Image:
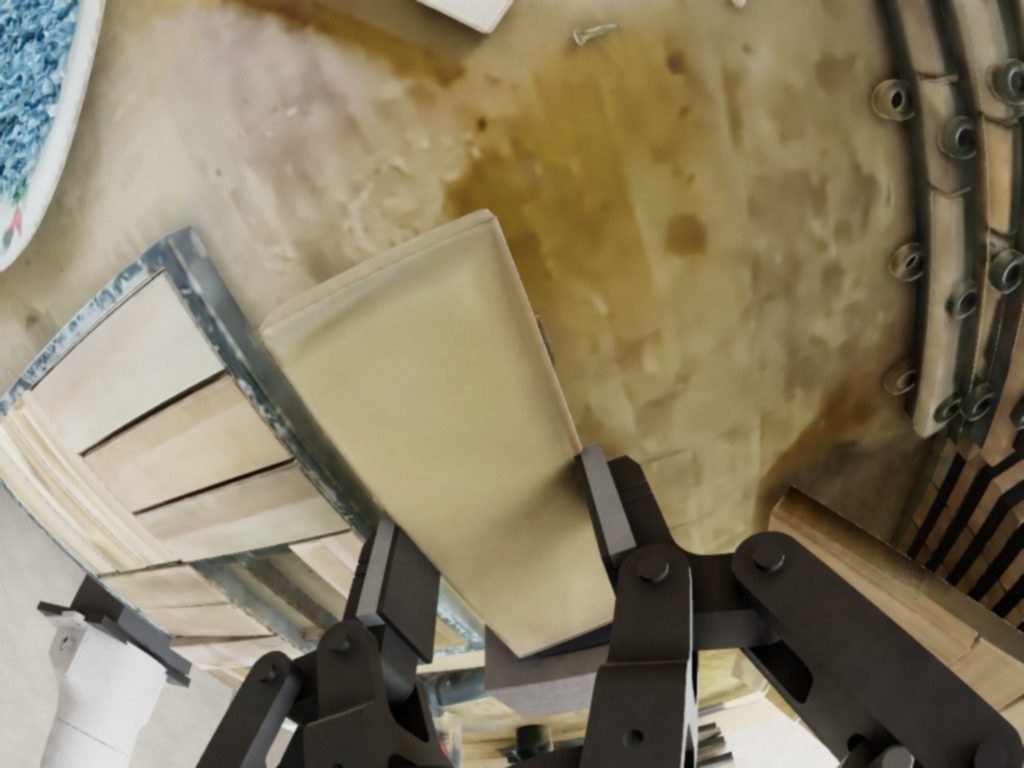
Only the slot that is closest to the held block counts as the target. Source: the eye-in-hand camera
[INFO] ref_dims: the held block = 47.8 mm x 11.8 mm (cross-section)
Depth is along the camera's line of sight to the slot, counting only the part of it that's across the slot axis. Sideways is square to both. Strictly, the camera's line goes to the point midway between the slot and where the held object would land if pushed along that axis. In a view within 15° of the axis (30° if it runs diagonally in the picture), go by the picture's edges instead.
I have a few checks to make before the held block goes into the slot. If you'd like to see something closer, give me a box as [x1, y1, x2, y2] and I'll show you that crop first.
[230, 208, 790, 768]
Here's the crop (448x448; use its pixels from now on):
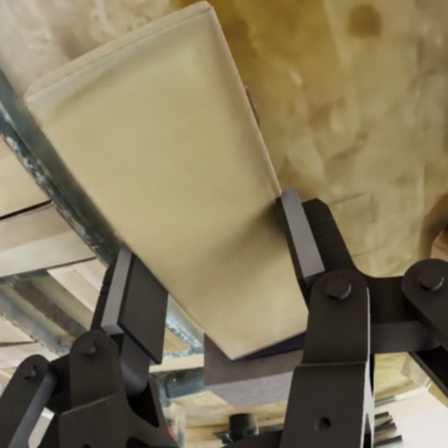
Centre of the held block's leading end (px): [274, 332]
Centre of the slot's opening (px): [278, 339]
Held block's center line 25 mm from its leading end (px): [260, 310]
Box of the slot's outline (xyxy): [226, 312, 334, 363]
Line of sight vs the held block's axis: 27°
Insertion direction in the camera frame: [0.35, 0.77, 0.54]
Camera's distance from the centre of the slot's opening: 18.6 cm
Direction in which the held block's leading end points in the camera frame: [0.33, 0.77, 0.54]
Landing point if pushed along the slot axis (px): [276, 335]
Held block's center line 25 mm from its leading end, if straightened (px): [259, 310]
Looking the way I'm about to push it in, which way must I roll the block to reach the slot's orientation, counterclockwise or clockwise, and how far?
Clockwise, 12°.
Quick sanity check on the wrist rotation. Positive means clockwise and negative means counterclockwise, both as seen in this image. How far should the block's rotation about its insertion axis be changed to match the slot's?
12°
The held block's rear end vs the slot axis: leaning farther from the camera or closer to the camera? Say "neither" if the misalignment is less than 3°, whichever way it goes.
neither
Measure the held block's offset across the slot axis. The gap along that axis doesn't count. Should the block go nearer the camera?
Yes
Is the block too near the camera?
No
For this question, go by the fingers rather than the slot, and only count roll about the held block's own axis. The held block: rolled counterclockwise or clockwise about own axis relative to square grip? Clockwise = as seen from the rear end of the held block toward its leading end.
Counterclockwise
